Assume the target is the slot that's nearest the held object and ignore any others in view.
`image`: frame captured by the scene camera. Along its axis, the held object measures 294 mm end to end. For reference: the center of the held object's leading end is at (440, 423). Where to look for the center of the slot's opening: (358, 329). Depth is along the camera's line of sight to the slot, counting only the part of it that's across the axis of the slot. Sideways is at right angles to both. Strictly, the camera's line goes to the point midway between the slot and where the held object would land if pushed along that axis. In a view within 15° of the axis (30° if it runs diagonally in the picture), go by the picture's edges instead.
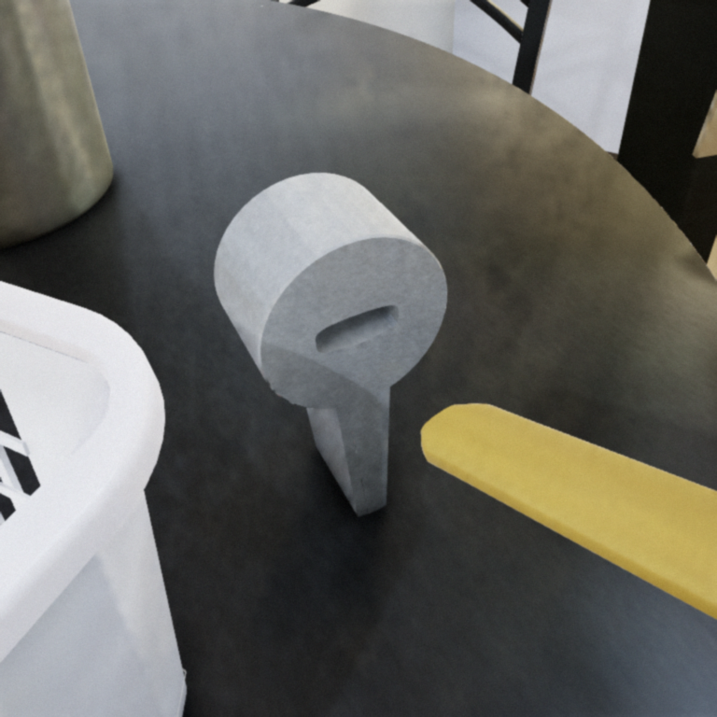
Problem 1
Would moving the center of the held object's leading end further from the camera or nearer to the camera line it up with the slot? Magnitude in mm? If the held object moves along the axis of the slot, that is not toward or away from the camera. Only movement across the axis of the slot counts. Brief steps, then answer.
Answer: Leading end at (440, 423), slot at (358, 329)
Gap along the axis ≈ 34.2 mm
Pushed straight in, it lands at (370, 335)
Its miss has a component of 12.5 px further from the camera
Scale that way ≈ 2.77 px/mm
Offset = 12.5 / 2.77 = 4.5 mm
Answer: 4.5 mm nearer
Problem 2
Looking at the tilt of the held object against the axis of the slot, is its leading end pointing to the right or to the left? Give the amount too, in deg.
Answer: 19 deg left
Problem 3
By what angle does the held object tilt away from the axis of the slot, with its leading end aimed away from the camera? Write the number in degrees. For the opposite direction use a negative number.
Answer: 9
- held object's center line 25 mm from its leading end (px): (528, 467)
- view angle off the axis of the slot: 46 deg
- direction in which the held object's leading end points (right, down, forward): [-0.60, -0.27, 0.75]
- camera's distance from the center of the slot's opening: 17.9 cm
